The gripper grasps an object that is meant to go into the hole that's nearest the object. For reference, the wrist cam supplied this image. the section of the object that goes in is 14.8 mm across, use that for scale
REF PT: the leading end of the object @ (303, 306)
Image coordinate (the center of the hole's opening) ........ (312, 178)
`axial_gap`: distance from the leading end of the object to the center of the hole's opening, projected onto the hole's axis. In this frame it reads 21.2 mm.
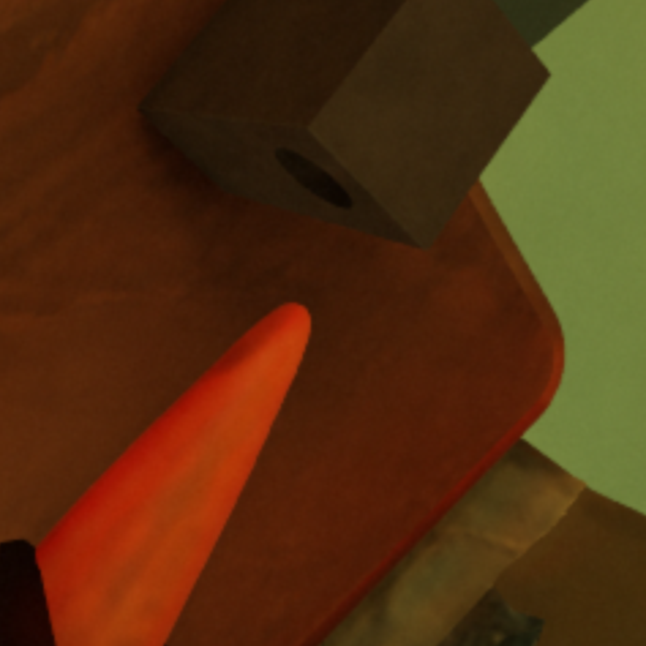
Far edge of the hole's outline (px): (307, 189)
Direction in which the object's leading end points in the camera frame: [0.61, -0.76, 0.24]
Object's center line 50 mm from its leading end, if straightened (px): (133, 537)
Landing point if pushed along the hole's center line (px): (368, 217)
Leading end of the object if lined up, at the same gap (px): (247, 264)
